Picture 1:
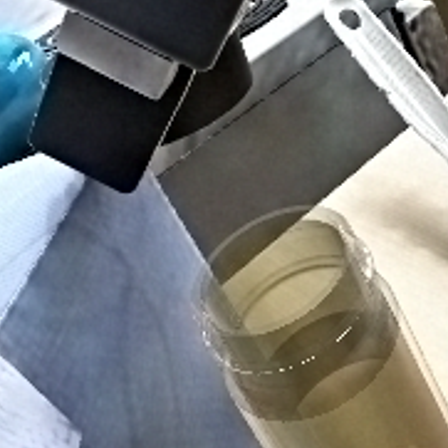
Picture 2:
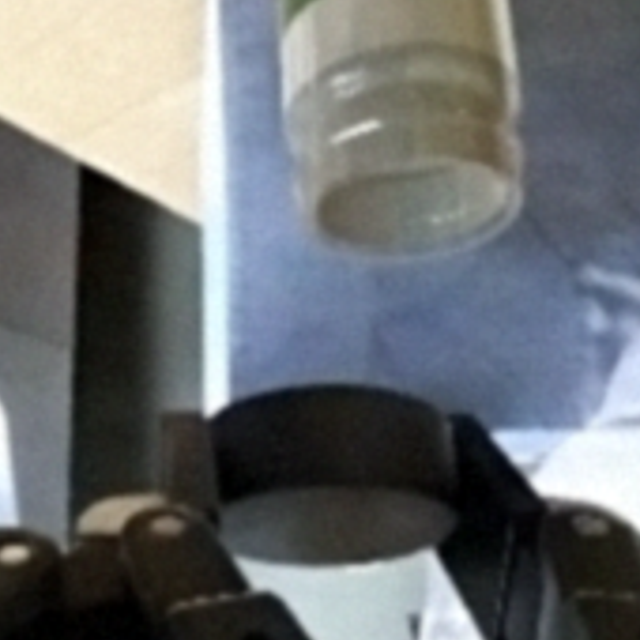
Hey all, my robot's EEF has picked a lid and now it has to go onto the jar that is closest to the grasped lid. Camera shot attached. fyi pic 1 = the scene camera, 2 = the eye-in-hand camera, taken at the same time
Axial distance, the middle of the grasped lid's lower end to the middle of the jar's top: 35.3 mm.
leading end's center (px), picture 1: (160, 104)
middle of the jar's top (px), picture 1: (270, 264)
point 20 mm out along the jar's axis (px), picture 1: (227, 187)
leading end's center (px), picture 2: (322, 438)
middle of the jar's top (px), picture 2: (408, 216)
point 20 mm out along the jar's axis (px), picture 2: (419, 327)
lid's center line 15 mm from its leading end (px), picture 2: (327, 526)
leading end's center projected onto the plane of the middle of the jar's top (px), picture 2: (311, 246)
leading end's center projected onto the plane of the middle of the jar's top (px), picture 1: (232, 231)

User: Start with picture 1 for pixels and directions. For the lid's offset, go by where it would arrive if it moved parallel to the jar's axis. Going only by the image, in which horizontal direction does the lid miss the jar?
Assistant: Leftward

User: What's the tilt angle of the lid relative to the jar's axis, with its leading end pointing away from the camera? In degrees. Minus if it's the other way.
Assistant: 3

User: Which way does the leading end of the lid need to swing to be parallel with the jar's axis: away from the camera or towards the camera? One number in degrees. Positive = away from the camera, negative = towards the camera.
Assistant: -3

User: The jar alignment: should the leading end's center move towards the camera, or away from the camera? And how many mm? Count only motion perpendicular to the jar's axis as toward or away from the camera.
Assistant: towards, 18.4 mm

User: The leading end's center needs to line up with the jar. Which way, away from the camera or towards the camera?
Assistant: towards

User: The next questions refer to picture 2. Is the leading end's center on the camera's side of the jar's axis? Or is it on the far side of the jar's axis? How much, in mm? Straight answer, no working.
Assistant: far side, 8.2 mm

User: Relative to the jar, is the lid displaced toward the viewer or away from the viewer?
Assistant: Away from the viewer
